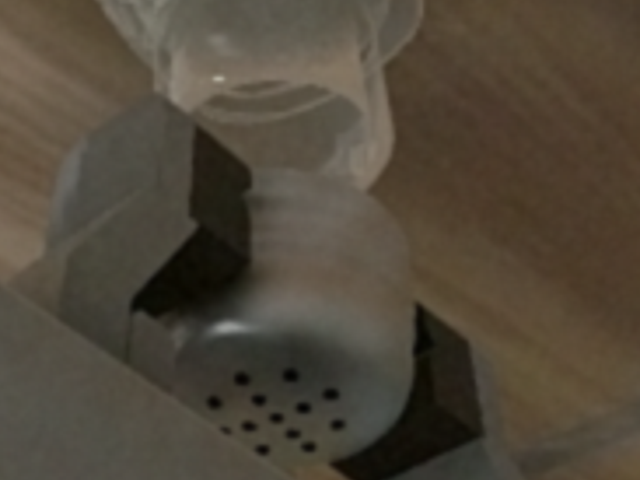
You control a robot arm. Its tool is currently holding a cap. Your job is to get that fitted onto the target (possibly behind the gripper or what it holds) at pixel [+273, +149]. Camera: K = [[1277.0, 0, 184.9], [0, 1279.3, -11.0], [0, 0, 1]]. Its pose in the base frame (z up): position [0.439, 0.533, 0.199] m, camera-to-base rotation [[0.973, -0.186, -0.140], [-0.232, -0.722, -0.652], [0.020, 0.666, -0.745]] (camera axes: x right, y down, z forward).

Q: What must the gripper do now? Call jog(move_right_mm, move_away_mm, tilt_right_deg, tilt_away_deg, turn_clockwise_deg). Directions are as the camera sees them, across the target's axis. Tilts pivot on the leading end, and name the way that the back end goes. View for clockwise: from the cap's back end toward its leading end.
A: jog(0.7, -11.0, 4, 6, 0)

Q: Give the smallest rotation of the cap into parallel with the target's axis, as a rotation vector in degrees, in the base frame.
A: [6, 4, 0]

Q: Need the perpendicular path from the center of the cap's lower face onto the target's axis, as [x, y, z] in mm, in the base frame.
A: [2.1, 10.8, 0.0]

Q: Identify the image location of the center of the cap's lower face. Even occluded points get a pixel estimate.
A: [278, 262]

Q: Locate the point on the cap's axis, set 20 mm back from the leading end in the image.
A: [276, 399]

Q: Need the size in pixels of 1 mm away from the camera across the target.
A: 5.3

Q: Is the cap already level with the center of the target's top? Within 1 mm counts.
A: No

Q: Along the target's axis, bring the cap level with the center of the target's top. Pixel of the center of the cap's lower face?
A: [272, 205]
